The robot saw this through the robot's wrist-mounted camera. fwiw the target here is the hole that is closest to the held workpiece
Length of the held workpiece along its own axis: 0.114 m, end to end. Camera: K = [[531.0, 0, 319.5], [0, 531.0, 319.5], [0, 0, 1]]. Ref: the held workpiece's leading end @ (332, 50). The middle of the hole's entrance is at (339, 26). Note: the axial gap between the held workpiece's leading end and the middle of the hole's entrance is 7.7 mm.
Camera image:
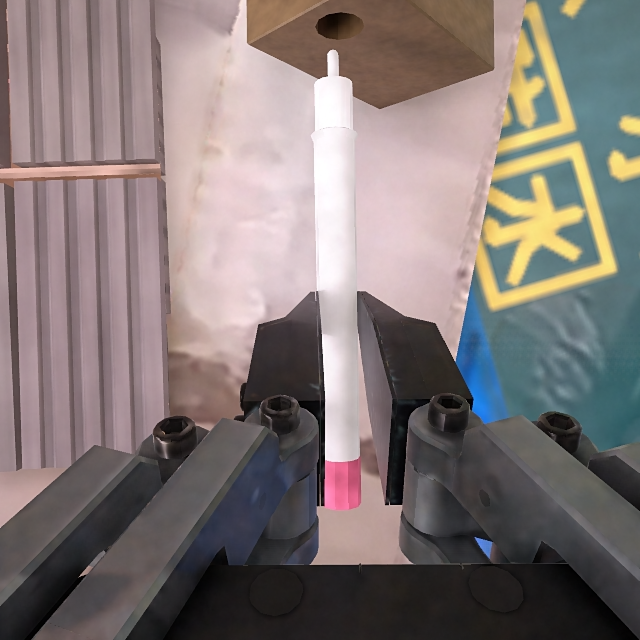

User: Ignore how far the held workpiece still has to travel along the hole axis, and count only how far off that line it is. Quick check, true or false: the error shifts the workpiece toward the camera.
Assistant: True

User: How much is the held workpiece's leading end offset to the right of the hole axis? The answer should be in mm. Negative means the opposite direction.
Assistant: -2

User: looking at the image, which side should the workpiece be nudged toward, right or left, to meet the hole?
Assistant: right

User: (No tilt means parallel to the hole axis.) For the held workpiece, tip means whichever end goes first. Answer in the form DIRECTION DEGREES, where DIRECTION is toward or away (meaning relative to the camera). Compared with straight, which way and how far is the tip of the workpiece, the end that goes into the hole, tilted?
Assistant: toward 1.6
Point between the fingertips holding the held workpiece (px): (337, 300)
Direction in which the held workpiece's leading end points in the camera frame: [-0.02, -1.00, -0.02]
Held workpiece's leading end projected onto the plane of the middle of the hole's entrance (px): (332, 19)
